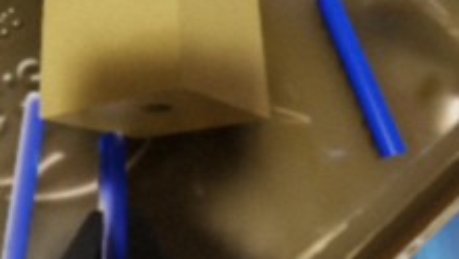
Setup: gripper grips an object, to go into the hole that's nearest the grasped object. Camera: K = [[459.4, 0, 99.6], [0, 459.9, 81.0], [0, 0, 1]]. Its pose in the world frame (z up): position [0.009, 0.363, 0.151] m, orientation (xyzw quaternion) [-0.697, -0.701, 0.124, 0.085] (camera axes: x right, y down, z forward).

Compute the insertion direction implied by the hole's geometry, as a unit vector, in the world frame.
[-1.00, -0.01, 0.00]
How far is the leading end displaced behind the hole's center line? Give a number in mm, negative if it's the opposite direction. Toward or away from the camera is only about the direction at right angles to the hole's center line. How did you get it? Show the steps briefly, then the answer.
Leading end at [111, 131], hole at [155, 108]
Gap along the axis ≈ 4.0 mm
Pushed straight in, it lands at [111, 116]
Its miss has a component of 7.4 px away from the viewer
Scale that way ≈ 0.93 px/mm
Offset = 7.4 / 0.93 = 8.0 mm
Answer: 8.0
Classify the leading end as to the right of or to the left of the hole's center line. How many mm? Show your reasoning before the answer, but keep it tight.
Leading end at [111, 131], hole at [155, 108]
Gap along the axis ≈ 4.0 mm
Pushed straight in, it lands at [111, 116]
Its miss has a component of 44.2 px to the left
Scale that way ≈ 4.08 px/mm
Offset = 44.2 / 4.08 = 10.8 mm
Answer: left, 10.8 mm
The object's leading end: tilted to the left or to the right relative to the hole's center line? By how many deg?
0 degrees
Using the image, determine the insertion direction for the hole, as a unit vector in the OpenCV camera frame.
[0.00, -0.96, 0.29]
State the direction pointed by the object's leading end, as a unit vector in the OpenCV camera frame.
[0.00, -0.99, 0.14]
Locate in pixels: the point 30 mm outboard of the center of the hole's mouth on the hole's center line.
[160, 242]
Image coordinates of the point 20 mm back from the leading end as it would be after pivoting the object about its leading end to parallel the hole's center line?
[111, 214]
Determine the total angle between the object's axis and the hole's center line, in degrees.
9 degrees
